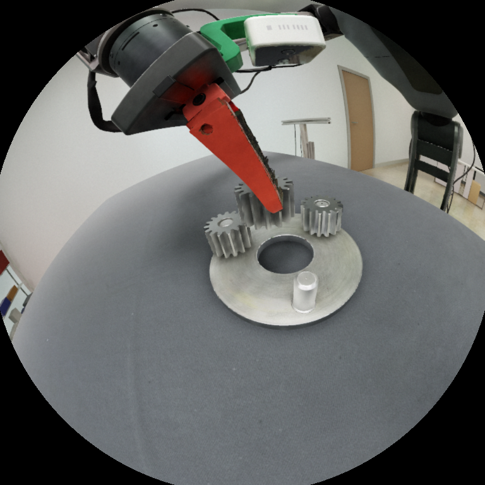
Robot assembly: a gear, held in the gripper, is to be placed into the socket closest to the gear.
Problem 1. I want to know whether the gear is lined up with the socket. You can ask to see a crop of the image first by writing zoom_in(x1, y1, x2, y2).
zoom_in(200, 160, 340, 300)
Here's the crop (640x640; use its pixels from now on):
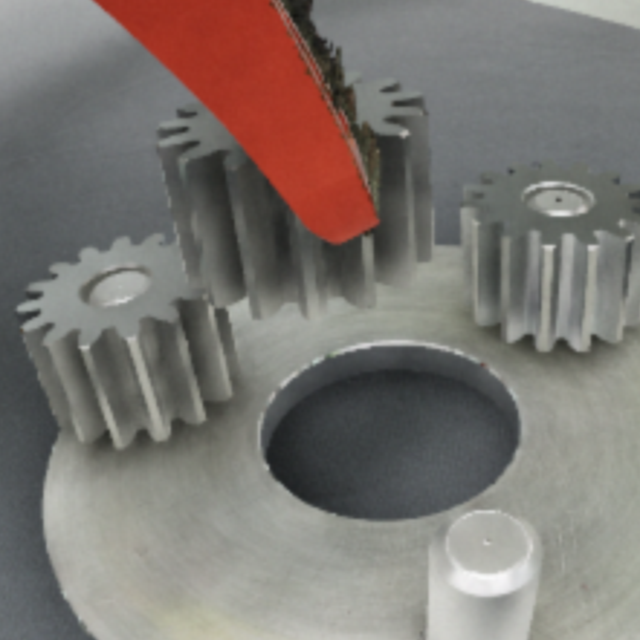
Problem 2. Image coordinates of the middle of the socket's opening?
(389, 420)
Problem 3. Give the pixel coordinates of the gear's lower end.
(308, 251)
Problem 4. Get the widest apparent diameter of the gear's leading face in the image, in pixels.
248 px
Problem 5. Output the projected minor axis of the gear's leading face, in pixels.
124 px
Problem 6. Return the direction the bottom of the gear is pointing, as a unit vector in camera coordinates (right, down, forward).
[0.19, 0.78, 0.60]
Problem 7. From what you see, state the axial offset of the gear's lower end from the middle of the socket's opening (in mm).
36.7 mm
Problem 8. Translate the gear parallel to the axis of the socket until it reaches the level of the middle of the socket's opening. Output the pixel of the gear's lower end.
(331, 414)
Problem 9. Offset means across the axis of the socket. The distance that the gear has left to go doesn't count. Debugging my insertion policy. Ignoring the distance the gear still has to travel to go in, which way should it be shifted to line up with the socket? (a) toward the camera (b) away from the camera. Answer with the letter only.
a
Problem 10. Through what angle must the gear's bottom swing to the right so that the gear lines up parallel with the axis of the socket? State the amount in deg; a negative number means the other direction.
1
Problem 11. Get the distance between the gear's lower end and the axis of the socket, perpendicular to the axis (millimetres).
11.7 mm
